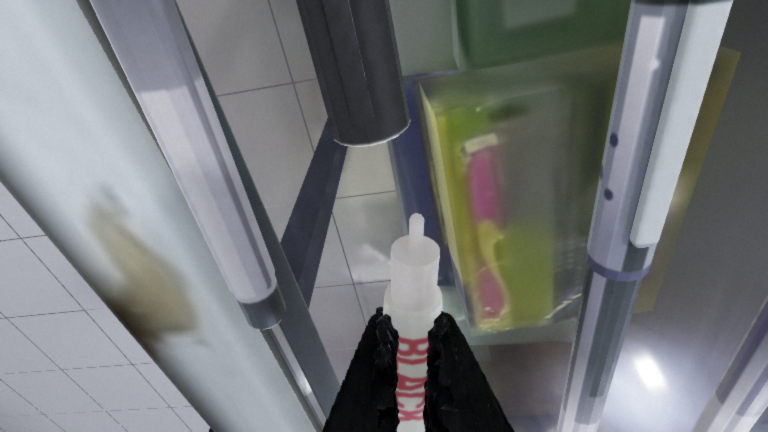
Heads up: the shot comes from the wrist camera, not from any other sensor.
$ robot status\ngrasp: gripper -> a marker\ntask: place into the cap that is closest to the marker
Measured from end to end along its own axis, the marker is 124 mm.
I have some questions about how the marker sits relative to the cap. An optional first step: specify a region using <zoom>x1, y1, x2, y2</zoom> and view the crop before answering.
<zoom>270, 70, 550, 350</zoom>
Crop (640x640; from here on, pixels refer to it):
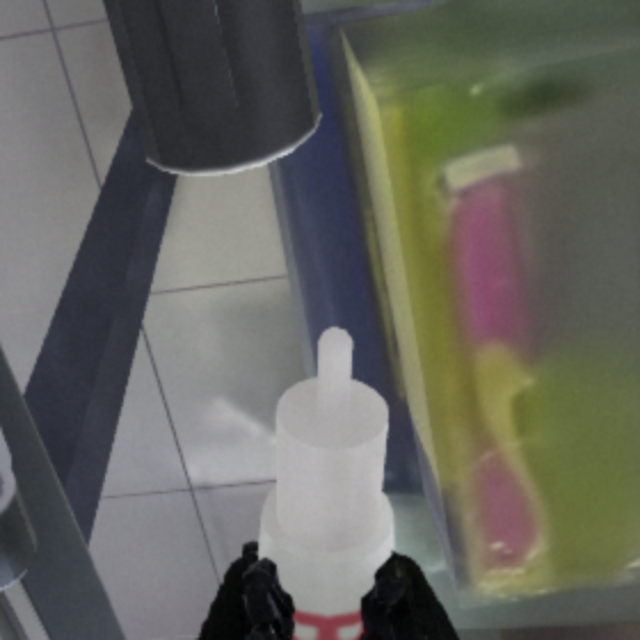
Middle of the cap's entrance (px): [233, 136]
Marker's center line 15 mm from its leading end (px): [328, 501]
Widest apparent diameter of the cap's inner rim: 151 px
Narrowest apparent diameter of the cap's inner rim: 61 px
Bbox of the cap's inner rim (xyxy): [159, 103, 307, 172]
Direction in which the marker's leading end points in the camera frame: [-0.01, -0.81, -0.58]
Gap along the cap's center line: 12.5 mm
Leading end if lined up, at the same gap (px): [272, 311]
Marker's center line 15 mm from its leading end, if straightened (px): [366, 497]
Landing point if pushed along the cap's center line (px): [302, 146]
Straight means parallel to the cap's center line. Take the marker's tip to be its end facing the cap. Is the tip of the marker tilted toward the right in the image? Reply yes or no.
yes
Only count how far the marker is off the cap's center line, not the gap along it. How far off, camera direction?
3.4 mm too close to the camera.
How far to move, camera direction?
3.4 mm away from the camera.
